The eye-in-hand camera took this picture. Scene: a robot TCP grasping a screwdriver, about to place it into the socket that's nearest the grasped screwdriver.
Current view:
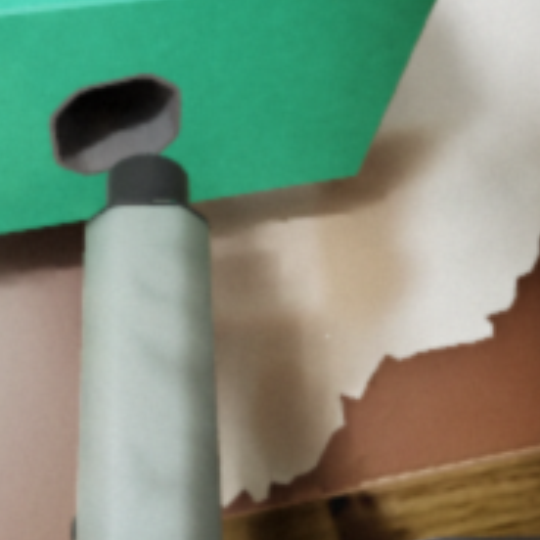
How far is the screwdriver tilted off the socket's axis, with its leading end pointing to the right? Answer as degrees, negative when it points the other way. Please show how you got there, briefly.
Leading end at [147, 178]
50 mm back along its center line: [149, 499]
If it were straight, that would be at [261, 499]
The difference has a component of 103.0 px to the left
At about 8.3 px/mm, that's 103.0 / 8.3 = 12.4 mm
Its tail end leans asin(12.4 / 50) = 14° that way, so its leading end points to the right
=> 14
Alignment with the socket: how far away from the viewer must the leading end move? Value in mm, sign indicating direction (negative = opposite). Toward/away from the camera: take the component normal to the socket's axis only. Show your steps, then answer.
Leading end at [147, 178], socket at [116, 126]
Gap along the axis ≈ 11.8 mm
Pushed straight in, it lands at [124, 113]
Its miss has a component of 9.6 px toward the viewer
Scale that way ≈ 4.46 px/mm
Offset = 9.6 / 4.46 = 2.2 mm
=> 2.2
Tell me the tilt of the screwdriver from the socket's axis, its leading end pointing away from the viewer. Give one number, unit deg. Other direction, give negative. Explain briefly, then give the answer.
If it were straight, the screwdriver would be seen about 55° from end-on
It's seen about 47° from end-on
Its tail end leans 55 - 47 = 8° toward the viewer, so its leading end points away from the viewer
=> 8
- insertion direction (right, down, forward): [-0.29, -0.88, 0.37]
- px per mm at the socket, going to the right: 6.8
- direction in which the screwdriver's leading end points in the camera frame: [-0.02, -0.87, 0.49]
